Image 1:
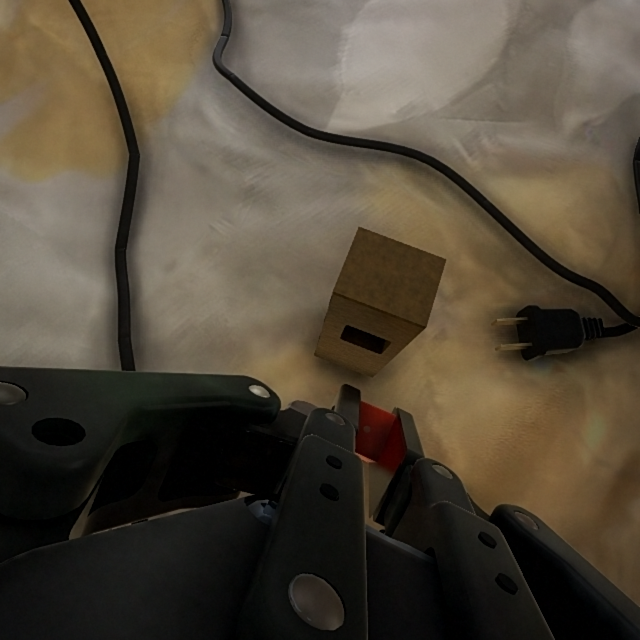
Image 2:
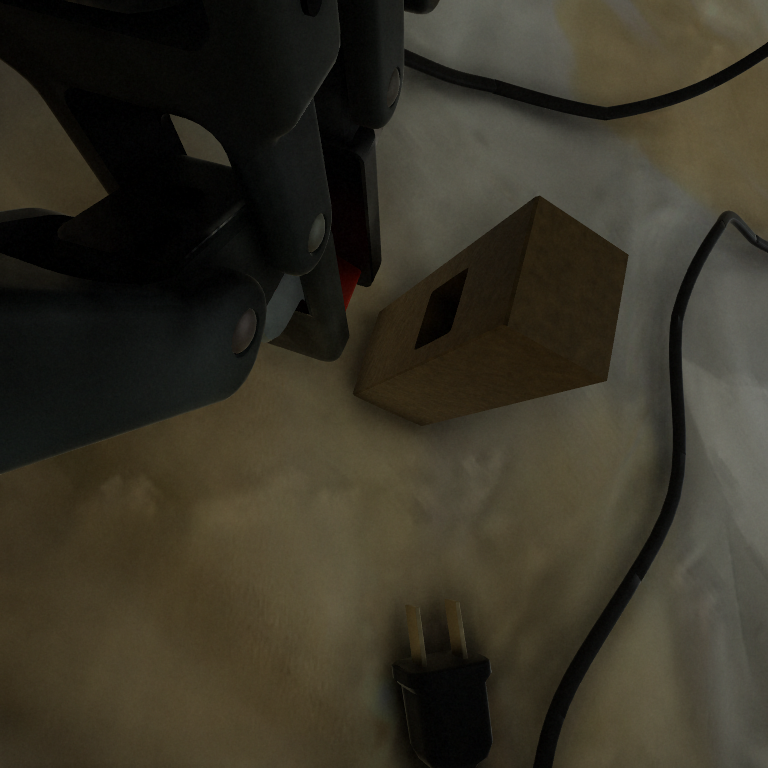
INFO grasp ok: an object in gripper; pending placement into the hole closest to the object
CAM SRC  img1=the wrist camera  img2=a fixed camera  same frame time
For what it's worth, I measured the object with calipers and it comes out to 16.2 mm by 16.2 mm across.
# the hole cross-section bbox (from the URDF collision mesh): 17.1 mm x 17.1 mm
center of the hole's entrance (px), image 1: (364, 340)
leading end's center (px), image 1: (375, 410)
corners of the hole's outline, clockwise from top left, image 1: (345, 324), (392, 342), (380, 354), (339, 338)
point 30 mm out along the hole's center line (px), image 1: (336, 418)
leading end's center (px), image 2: (338, 311)
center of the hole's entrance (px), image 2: (440, 310)
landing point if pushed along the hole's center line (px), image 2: (426, 354)
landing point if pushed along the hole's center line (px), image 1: (394, 352)

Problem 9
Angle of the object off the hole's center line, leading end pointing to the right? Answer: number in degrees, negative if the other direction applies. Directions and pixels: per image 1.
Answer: +4

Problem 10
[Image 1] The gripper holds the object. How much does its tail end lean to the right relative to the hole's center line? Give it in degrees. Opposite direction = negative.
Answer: -4

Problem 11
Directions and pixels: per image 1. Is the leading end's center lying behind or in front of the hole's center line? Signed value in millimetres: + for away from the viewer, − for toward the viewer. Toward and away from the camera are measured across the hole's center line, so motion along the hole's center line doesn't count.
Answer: +2

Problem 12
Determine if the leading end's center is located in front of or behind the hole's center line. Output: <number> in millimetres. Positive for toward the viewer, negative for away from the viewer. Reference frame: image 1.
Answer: -2

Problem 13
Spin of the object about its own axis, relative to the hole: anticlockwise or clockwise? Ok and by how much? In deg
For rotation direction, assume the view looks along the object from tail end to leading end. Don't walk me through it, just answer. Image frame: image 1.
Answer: 11° anticlockwise

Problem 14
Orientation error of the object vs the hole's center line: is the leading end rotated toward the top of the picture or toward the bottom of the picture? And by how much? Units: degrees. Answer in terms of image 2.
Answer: 3° down

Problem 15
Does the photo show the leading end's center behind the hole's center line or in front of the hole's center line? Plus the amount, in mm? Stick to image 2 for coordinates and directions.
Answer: 5 mm in front
